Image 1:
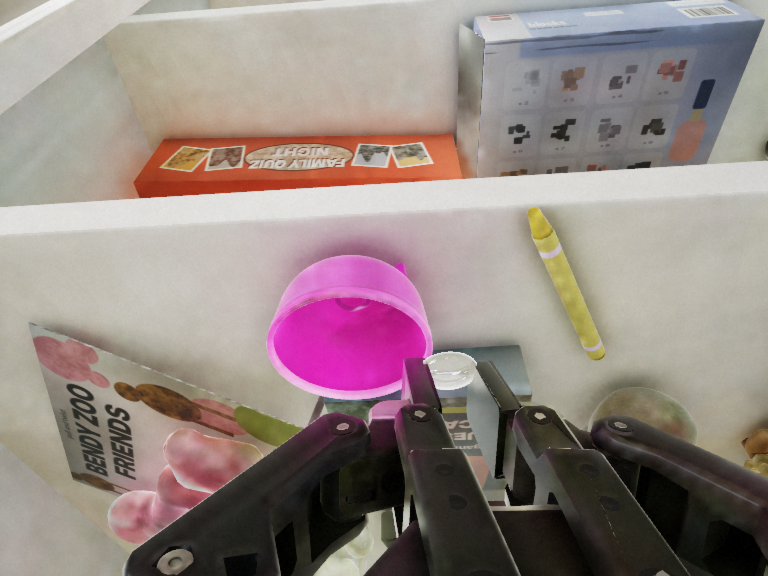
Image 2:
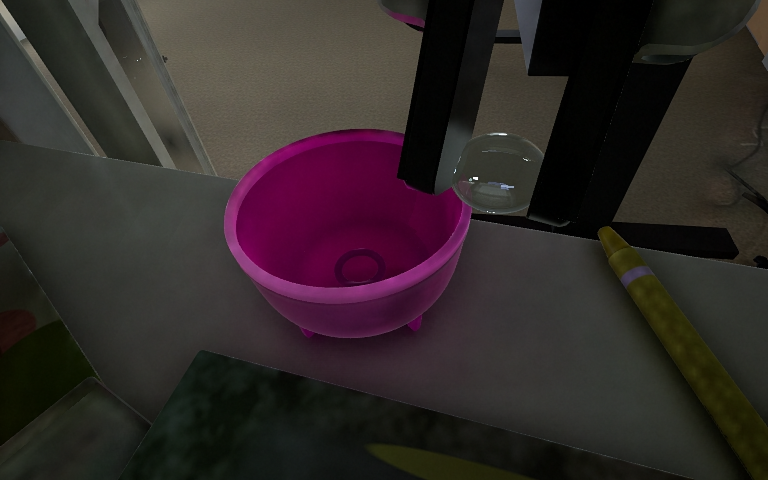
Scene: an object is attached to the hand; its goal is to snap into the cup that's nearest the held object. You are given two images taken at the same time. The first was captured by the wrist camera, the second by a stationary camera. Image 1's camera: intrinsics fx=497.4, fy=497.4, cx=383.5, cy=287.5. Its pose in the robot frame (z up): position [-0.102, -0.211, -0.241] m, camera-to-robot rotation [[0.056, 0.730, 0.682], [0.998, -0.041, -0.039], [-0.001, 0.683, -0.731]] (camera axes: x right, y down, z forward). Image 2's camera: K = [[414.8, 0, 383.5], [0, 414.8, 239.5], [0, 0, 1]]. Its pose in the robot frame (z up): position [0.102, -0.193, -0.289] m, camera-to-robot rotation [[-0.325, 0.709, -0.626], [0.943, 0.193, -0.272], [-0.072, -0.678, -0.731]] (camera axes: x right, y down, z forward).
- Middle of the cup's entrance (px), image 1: (350, 352)
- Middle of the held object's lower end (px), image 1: (447, 362)
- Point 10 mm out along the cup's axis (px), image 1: (348, 375)
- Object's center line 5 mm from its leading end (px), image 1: (448, 375)
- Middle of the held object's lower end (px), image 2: (496, 181)
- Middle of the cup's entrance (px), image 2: (347, 195)
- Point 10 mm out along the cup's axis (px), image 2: (341, 161)
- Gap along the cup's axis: 8 mm
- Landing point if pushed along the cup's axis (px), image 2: (491, 211)
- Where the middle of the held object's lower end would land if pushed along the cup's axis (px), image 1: (445, 343)
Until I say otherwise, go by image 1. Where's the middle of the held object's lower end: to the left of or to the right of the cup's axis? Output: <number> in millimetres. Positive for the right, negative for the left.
33
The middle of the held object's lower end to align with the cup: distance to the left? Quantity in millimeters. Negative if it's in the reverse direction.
33
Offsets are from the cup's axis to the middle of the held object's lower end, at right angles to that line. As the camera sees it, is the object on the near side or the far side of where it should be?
the near side
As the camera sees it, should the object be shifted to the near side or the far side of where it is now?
the far side
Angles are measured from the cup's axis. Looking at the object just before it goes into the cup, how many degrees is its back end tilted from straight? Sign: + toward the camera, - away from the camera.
-11°
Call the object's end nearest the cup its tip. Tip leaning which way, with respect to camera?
Toward the camera.
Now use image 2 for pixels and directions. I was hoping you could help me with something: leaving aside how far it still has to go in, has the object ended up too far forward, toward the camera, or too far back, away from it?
forward
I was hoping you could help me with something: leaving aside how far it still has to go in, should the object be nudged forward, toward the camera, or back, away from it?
back
